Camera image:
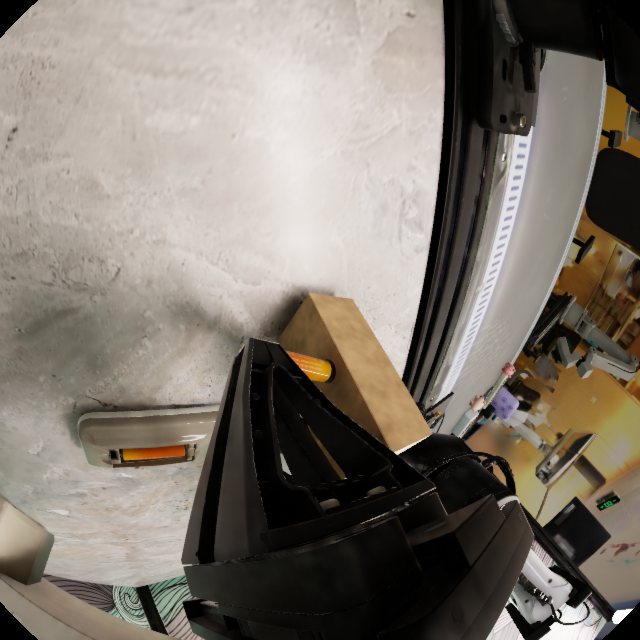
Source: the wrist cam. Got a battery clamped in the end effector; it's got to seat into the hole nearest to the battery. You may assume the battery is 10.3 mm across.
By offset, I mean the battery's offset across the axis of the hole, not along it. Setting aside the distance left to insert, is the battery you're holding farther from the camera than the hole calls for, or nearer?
Nearer
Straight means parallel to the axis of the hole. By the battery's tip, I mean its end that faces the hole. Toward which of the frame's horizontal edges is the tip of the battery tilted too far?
Toward the bottom edge
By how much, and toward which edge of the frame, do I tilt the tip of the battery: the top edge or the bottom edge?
12° toward the top edge
